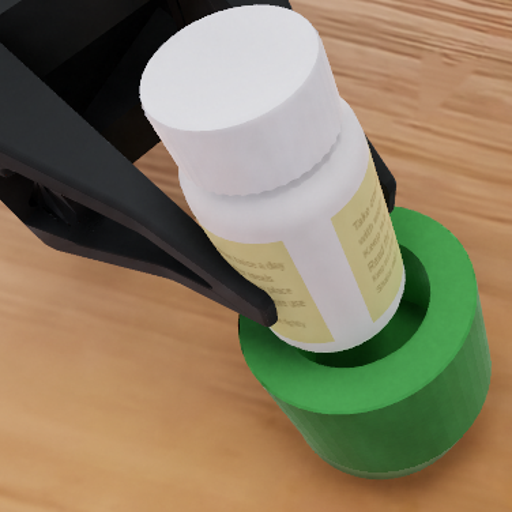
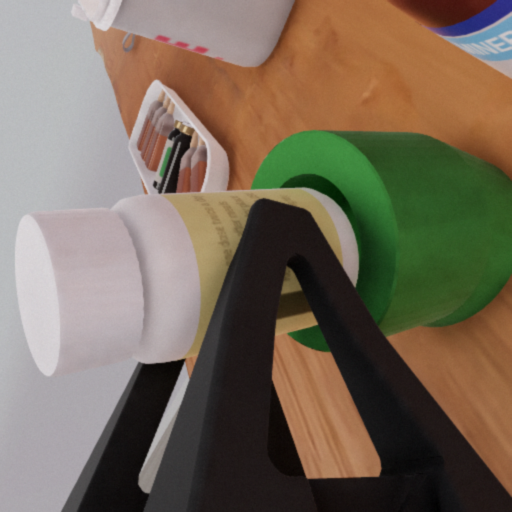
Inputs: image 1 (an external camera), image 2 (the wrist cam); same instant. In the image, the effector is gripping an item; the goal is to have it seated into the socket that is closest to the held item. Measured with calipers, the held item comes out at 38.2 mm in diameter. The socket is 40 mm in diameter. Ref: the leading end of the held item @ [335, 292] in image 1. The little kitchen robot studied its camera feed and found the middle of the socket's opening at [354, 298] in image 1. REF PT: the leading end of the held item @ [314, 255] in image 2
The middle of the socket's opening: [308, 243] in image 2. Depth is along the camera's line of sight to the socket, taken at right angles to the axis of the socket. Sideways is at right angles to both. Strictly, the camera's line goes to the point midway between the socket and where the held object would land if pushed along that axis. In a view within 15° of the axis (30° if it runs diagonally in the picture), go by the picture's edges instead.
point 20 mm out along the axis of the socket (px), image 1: [333, 253]
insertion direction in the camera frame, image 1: [0.19, 0.56, 0.80]
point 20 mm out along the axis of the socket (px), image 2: [252, 252]
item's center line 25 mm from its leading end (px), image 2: [240, 265]
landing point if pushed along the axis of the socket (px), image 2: [317, 254]
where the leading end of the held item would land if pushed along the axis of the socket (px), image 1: [337, 295]
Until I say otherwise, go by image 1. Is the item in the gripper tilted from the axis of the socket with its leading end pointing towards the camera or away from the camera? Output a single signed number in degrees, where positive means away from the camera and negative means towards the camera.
1
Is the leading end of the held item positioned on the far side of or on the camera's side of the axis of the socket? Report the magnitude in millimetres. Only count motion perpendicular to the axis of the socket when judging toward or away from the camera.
3.1 mm to the far side
